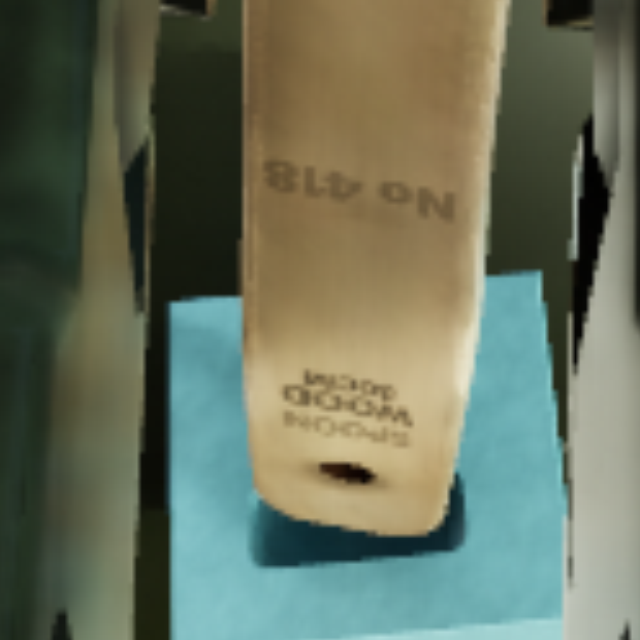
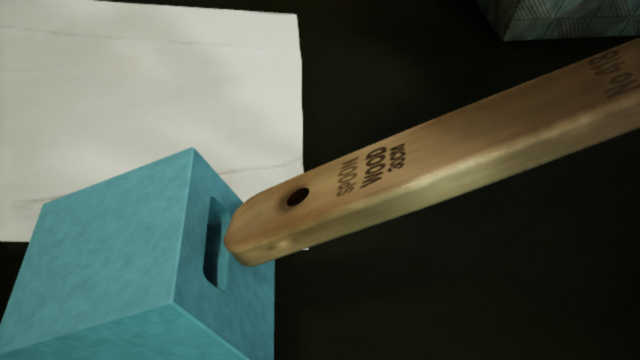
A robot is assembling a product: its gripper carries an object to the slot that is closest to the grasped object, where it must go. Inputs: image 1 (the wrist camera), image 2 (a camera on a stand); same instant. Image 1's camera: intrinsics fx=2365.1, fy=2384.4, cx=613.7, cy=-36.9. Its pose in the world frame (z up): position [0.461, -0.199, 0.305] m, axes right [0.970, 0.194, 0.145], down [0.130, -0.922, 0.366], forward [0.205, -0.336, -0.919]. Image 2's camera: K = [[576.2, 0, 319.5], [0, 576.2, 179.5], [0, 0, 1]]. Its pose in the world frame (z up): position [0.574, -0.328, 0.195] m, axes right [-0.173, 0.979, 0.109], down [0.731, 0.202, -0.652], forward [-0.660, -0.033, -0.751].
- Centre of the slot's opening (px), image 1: (357, 518)
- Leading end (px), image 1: (352, 500)
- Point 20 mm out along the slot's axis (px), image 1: (349, 439)
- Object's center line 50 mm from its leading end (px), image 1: (357, 338)
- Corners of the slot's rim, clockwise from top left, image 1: (247, 486), (461, 467), (468, 551), (249, 571)
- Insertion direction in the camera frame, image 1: [-0.05, 0.61, 0.79]
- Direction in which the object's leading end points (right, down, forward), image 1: [-0.11, 0.50, 0.86]
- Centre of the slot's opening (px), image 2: (218, 242)
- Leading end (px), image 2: (233, 237)
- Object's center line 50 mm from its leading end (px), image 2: (418, 164)
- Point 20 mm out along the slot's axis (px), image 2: (290, 219)
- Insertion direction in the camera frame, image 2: [-0.91, 0.31, 0.28]
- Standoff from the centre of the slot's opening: 4 mm
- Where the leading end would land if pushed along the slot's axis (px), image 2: (218, 242)
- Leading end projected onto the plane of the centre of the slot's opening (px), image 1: (353, 516)
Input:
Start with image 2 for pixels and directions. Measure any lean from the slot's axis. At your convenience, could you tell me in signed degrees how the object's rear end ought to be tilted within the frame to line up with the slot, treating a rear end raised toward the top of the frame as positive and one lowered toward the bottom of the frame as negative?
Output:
-3°
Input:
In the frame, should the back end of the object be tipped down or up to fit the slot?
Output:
down
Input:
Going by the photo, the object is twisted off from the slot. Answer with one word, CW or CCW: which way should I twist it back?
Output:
CCW
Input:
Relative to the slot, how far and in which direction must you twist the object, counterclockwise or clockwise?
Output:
Twist it 15° counterclockwise.
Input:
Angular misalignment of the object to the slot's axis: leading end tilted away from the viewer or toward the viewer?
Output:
Away
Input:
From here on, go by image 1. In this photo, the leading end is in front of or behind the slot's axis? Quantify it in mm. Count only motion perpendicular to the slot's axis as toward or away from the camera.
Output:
0 mm
